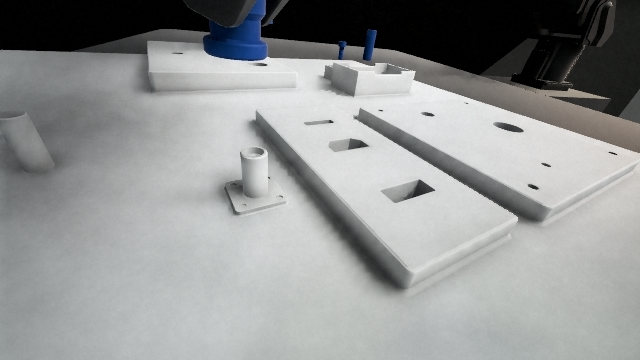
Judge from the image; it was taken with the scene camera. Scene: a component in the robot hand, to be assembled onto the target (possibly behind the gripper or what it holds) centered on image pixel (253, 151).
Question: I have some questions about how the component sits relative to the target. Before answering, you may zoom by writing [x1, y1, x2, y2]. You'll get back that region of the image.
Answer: [130, 0, 380, 250]
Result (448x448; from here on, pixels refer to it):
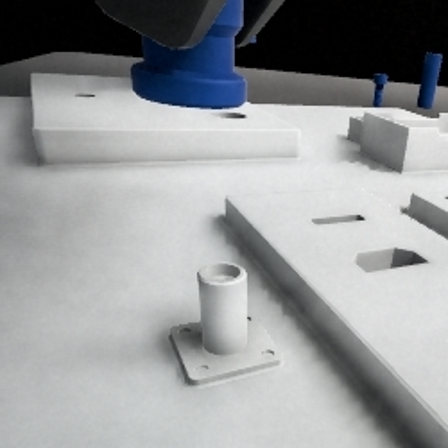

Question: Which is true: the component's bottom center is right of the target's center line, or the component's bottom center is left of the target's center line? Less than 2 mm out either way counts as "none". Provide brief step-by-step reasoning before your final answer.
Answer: Bottom at [191, 98], target at [222, 271]
Gap along the axis ≈ 27.5 mm
Pushed straight on, it lands at [203, 278]
Its miss has a component of 18.8 px left
Scale that way ≈ 6.05 px/mm
Offset = 18.8 / 6.05 = 3.1 mm
Final answer: Left

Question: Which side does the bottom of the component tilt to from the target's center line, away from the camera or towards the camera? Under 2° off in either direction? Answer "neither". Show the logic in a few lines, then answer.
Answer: If it were straight, the component would be seen about 82° from end-on
It's seen about 81° from end-on
Its tail end leans 82 - 81 = 1° towards the camera, so its bottom points away from the camera
Final answer: neither
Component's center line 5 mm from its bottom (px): [189, 56]
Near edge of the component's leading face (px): [190, 108]
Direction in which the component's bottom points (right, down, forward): [-0.13, 0.83, 0.54]
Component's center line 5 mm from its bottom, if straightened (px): [188, 56]
